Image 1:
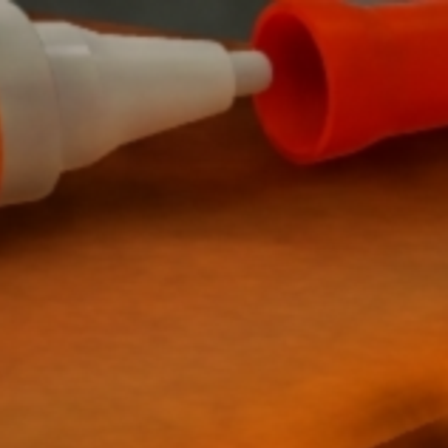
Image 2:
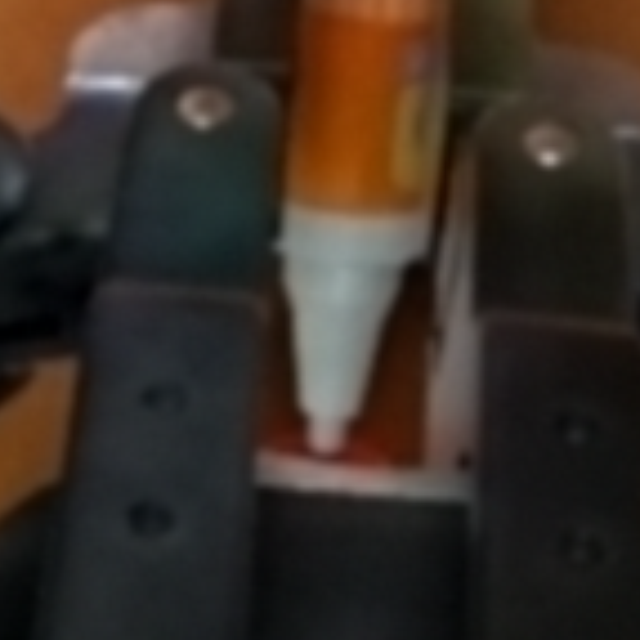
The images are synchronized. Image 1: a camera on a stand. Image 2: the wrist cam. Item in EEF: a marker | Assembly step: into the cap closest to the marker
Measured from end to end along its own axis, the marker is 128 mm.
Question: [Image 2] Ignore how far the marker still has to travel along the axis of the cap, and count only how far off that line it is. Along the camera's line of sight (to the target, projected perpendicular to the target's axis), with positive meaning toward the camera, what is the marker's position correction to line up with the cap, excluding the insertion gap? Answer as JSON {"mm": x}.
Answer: {"mm": -1.6}
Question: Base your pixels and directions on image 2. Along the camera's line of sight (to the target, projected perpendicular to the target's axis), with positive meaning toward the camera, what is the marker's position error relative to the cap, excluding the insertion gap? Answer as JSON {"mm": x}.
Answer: {"mm": 1.6}
